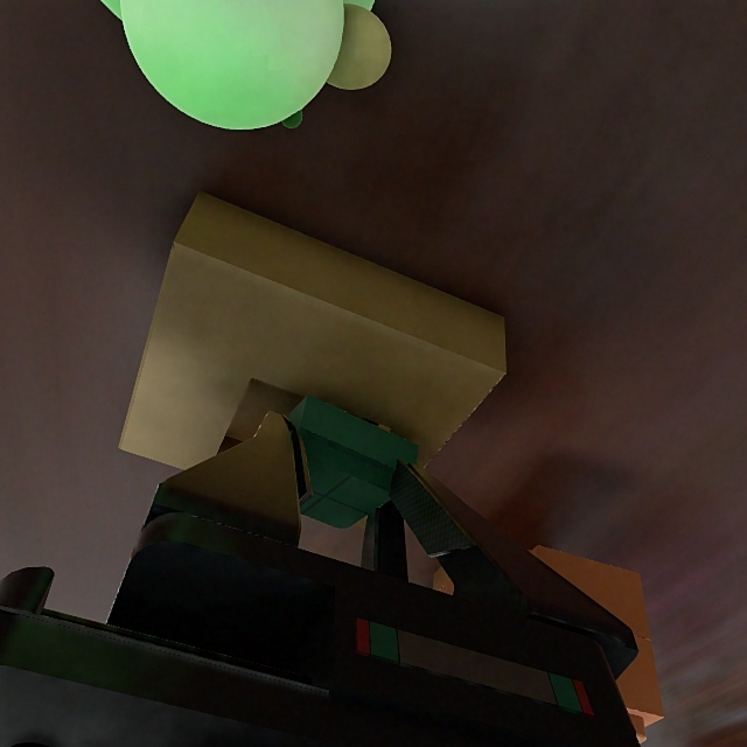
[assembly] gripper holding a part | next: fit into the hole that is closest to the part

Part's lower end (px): (333, 447)
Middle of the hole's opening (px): (298, 444)
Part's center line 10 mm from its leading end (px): (327, 481)
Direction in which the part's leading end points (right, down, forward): [0.13, -0.77, 0.63]
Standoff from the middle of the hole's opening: 0.20 cm
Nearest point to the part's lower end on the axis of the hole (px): (297, 450)
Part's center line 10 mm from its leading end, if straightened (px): (328, 479)
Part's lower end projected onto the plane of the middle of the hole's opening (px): (335, 441)
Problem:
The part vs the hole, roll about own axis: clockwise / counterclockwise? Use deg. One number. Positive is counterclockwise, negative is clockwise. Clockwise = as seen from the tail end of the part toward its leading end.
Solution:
-9
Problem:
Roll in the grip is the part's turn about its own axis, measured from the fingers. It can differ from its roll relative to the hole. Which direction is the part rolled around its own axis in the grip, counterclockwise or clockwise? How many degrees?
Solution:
8° clockwise
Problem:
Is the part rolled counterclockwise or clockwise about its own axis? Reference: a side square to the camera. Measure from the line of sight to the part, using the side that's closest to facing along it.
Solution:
Clockwise
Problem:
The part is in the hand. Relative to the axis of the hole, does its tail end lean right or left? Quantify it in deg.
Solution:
0°
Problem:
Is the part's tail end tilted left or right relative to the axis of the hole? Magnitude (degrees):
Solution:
0°
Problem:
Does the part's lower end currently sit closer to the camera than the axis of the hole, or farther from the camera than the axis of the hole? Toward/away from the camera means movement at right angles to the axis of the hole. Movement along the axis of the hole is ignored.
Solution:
Closer
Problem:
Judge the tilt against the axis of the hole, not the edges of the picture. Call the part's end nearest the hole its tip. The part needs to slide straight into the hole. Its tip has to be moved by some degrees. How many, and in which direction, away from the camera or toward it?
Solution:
5 degrees, away from the camera.
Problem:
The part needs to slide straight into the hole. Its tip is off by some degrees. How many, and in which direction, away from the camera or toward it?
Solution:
5 degrees, toward the camera.
